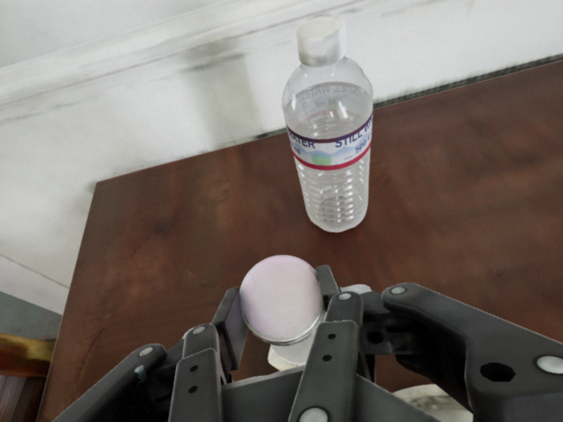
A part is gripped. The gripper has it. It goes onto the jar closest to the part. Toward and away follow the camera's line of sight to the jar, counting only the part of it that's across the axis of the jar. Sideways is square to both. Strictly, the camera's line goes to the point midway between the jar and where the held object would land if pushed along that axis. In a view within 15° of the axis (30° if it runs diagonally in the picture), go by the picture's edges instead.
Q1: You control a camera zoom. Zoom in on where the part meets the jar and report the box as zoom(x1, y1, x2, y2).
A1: zoom(190, 210, 390, 410)
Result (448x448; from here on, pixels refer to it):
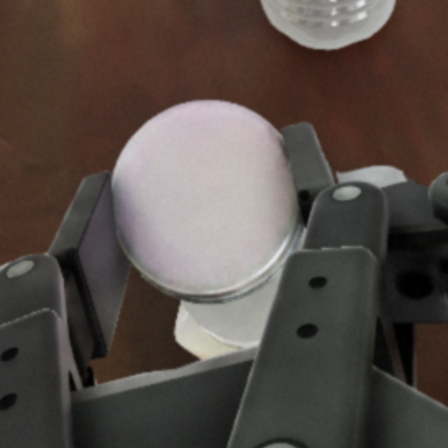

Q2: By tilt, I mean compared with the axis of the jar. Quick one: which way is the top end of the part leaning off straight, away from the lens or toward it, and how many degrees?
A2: Toward the lens, 7°

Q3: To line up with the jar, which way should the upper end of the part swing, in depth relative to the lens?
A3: Away from the lens

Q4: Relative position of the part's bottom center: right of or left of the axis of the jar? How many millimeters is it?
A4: left, 0.4 mm

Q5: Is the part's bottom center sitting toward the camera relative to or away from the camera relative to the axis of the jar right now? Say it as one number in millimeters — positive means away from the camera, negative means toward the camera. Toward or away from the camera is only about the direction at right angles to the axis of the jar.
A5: 7.7

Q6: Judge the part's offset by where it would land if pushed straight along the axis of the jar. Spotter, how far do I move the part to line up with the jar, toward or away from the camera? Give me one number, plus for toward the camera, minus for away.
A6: +7.7 mm
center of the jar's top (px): (245, 259)
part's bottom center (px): (210, 201)
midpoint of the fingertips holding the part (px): (207, 188)
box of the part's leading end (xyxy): [117, 111, 306, 304]
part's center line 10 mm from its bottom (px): (202, 191)
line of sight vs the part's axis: 15°
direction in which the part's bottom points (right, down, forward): [0.17, 0.46, 0.87]
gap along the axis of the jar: 26.4 mm
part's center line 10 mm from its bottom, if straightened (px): (201, 186)
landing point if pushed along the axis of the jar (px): (229, 234)
